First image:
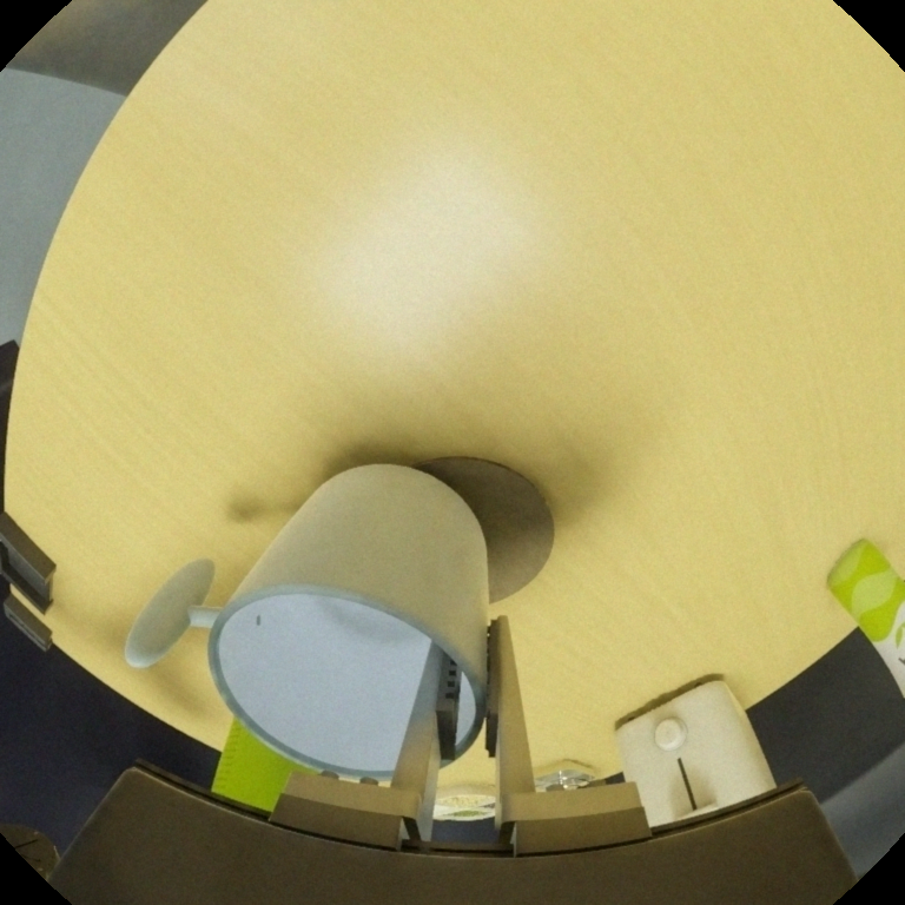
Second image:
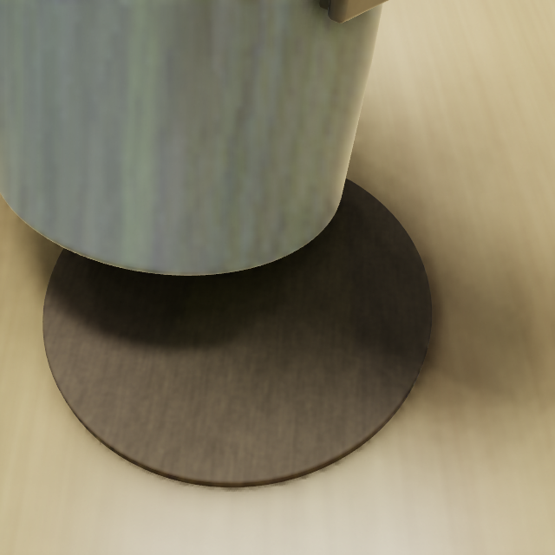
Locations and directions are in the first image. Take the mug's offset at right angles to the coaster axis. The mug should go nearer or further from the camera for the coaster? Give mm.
Further, 6.9 mm.

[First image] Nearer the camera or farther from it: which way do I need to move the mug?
Farther from it.

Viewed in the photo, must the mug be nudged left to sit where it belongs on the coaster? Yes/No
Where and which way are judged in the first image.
No

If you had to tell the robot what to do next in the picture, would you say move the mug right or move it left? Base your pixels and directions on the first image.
I'd say move it right.

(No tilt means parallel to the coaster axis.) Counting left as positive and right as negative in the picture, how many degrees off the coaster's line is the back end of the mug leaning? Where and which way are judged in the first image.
3°

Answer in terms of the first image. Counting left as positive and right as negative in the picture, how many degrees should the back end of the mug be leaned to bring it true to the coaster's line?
-3°

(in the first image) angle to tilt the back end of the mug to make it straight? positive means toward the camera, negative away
-16°
